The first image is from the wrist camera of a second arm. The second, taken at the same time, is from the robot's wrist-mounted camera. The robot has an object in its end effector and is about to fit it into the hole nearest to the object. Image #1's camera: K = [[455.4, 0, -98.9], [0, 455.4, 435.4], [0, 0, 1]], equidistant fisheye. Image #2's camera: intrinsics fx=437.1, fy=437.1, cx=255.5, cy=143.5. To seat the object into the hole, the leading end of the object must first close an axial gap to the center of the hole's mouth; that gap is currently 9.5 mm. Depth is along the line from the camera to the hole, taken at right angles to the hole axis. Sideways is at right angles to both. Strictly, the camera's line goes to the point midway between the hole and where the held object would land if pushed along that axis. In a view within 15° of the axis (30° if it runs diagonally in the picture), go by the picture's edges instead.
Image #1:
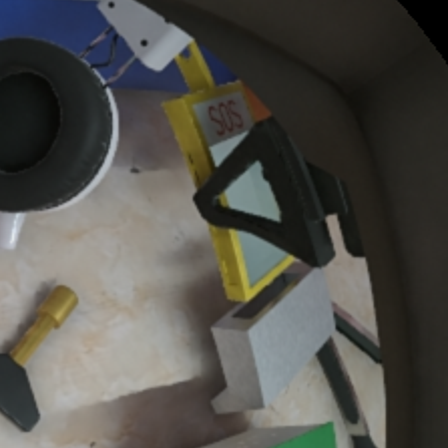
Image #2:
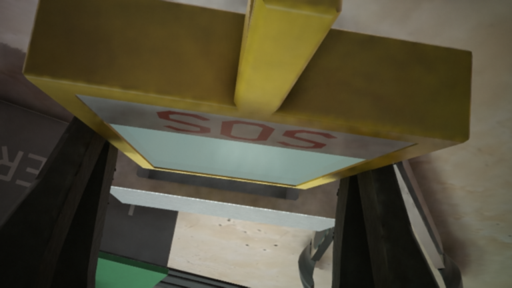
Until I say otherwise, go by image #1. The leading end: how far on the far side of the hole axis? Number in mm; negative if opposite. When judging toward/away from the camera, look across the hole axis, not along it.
3.1

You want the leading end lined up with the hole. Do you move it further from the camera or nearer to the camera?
nearer

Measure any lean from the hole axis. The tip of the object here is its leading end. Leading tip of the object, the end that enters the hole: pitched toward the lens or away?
Away

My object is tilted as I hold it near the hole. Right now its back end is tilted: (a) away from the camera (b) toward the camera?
b

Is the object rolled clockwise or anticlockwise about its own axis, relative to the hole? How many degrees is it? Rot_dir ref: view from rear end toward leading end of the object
anticlockwise, 1°

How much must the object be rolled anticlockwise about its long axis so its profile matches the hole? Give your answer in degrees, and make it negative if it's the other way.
-1

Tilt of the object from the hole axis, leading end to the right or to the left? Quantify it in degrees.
left, 5°
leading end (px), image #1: (263, 278)
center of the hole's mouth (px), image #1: (268, 294)
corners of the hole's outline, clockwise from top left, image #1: (230, 317), (282, 273), (302, 273), (251, 319)
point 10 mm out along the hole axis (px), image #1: (264, 279)
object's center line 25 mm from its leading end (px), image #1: (255, 241)
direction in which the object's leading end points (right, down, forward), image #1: [0.49, 0.77, 0.41]
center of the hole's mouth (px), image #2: (221, 169)
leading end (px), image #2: (227, 160)
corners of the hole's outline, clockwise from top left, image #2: (143, 138), (302, 163), (298, 201), (135, 176)
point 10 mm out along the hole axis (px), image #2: (222, 164)
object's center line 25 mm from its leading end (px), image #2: (230, 151)
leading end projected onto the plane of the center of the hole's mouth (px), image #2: (226, 165)
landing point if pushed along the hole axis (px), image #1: (267, 292)

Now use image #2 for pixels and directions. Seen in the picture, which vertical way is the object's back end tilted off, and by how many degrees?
Down, 6°

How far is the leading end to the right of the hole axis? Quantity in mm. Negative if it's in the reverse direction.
2.4

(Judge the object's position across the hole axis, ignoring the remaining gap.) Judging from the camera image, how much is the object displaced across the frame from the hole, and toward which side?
2.4 mm toward the right
